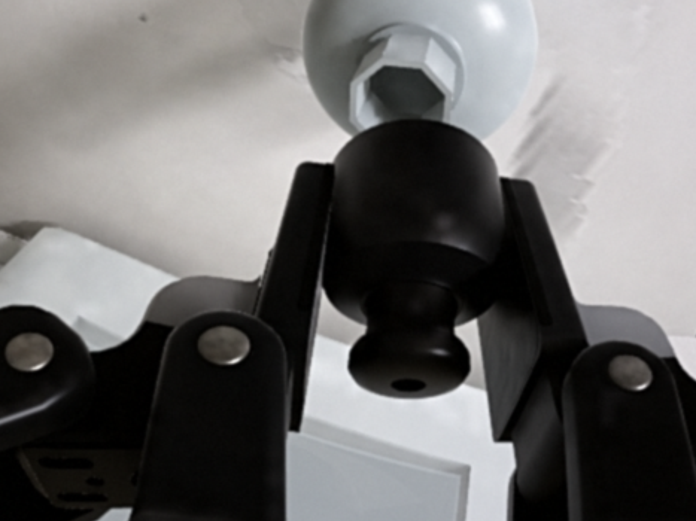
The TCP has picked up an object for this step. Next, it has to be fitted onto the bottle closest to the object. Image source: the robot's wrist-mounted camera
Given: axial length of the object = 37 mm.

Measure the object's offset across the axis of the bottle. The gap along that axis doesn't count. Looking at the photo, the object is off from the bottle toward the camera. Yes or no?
Yes
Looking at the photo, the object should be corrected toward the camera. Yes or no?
No
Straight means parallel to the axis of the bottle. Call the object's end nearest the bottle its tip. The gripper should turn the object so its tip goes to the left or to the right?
So the tip goes to the right.
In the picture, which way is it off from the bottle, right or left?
right
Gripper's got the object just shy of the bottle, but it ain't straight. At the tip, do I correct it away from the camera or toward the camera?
Away
